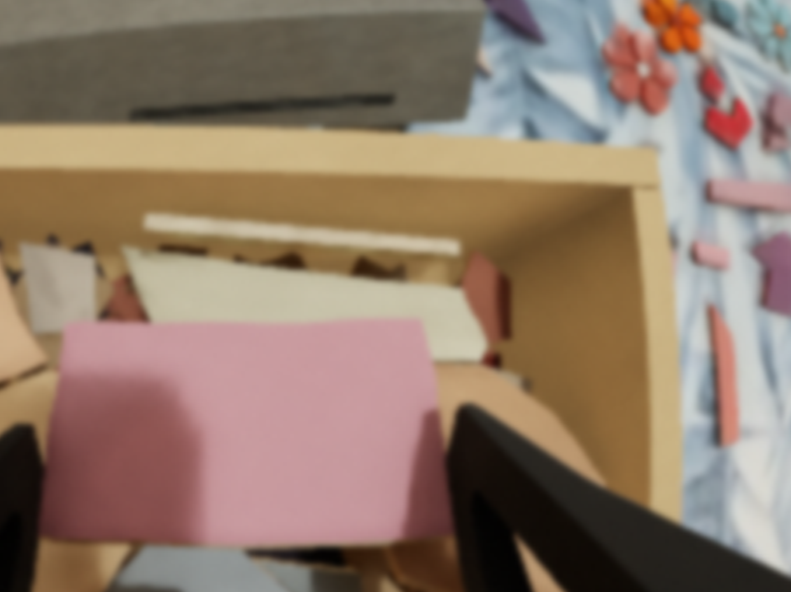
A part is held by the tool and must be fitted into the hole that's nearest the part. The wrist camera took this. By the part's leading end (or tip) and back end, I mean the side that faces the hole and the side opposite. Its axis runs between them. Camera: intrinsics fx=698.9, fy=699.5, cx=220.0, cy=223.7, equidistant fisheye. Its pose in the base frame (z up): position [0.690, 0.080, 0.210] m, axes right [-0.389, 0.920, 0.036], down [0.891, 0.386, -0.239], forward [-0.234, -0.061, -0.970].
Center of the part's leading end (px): [243, 324]
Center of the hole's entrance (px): [260, 106]
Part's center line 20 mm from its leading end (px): [244, 422]
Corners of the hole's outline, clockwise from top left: [126, 110], [394, 93], [393, 105], [129, 121]
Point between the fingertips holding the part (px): [244, 447]
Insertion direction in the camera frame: [0.01, -0.78, 0.62]
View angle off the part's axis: 61°
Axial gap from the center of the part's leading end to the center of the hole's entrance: 69.2 mm
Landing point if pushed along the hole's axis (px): [240, 85]
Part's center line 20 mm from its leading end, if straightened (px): [243, 422]
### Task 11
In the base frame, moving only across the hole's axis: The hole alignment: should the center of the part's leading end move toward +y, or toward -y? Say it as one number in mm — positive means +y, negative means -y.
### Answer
6.2
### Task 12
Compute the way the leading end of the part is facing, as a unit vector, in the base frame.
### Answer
[-0.85, -0.34, -0.40]
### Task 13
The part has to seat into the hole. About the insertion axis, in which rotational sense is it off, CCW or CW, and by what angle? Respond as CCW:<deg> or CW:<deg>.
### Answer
CW:4
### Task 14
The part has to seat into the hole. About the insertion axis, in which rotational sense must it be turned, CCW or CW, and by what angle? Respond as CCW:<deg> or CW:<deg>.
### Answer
CCW:4
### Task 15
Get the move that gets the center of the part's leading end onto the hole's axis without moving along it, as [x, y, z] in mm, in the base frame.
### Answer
[0.7, 6.2, -6.3]
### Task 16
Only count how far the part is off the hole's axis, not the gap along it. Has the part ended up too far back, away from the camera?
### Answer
No
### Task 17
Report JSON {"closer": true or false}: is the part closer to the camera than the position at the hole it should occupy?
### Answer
{"closer": true}
